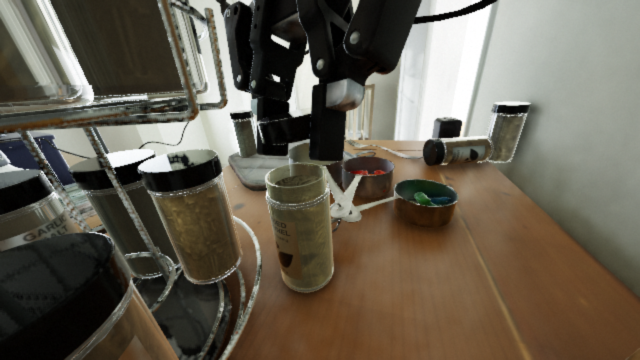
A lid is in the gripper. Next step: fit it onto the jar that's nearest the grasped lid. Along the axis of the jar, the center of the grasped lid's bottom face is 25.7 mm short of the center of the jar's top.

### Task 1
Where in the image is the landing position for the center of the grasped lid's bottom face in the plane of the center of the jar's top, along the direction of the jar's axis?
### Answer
x=303, y=172

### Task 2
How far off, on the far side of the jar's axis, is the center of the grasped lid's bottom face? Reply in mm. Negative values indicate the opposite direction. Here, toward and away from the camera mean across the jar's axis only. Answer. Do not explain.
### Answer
1

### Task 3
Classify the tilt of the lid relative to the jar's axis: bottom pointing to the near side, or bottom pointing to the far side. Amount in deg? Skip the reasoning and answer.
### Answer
3 degrees to the near side

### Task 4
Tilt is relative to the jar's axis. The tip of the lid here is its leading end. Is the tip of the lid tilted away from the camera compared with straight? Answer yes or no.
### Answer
no

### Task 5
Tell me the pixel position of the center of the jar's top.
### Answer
x=295, y=173

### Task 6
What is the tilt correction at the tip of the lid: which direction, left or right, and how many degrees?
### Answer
Left, 7°

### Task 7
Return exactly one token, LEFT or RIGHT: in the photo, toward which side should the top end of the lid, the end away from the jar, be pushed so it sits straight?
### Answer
RIGHT

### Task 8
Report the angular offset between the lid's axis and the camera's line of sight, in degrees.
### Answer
80

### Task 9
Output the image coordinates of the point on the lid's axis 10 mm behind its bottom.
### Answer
x=295, y=117

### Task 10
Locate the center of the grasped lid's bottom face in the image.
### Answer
x=298, y=133

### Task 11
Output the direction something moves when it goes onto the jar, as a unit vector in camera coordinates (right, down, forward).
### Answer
[0.07, 0.90, 0.43]

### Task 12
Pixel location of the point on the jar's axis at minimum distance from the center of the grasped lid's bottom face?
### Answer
x=290, y=135

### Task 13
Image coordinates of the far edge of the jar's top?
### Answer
x=294, y=163

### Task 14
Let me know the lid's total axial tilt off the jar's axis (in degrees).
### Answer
7
